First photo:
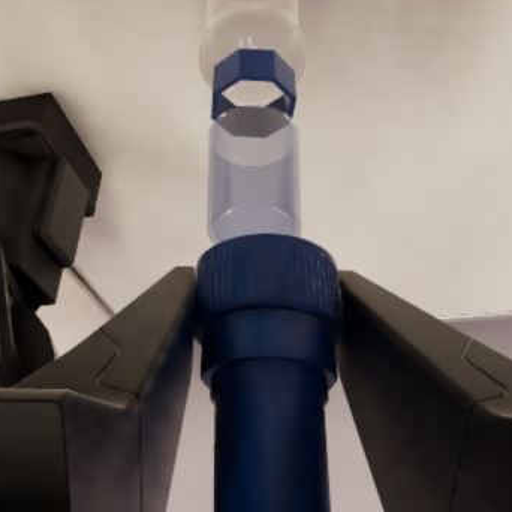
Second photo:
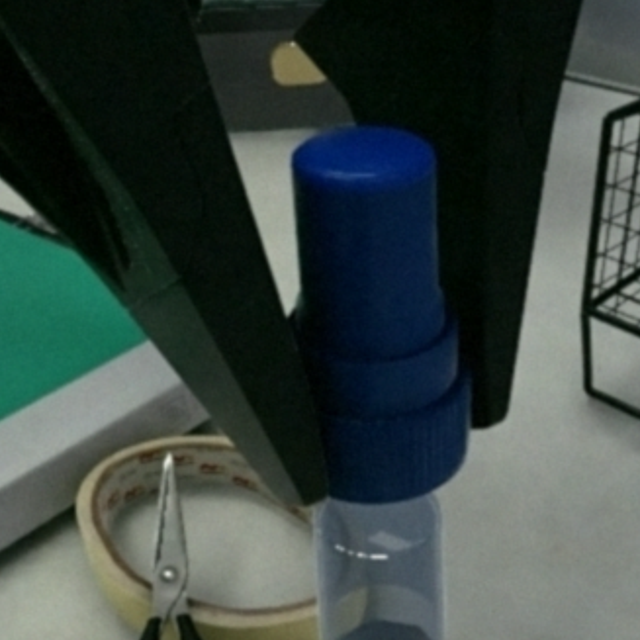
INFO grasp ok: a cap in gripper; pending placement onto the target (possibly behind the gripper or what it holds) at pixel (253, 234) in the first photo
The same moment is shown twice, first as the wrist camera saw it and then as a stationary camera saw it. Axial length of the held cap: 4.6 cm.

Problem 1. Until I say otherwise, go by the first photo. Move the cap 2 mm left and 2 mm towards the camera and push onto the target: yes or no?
No. That move goes the wrong way. Move the cap 2 mm left and 2 mm away from the camera. Then slide it straight on.

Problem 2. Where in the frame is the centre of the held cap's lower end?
[265, 271]

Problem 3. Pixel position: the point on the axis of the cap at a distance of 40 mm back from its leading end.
[271, 499]

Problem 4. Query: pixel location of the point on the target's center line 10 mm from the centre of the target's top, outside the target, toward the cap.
[254, 275]

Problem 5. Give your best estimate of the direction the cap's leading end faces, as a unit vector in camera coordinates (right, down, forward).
[0.04, -0.78, 0.63]

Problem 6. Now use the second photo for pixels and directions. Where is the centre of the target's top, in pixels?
[377, 511]

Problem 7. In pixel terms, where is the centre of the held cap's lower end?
[376, 445]

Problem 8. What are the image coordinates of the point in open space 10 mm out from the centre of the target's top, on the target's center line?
[375, 462]

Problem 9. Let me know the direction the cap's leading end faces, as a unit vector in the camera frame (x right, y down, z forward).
[0.02, 0.76, 0.65]

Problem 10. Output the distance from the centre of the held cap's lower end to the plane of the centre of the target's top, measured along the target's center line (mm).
11 mm

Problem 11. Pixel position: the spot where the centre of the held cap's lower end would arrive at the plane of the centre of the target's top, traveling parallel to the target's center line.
[379, 497]

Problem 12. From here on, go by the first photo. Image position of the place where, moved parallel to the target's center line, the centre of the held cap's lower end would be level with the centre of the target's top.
[264, 227]

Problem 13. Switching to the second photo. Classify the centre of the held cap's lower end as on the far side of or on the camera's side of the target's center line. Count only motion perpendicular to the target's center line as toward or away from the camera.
Far side
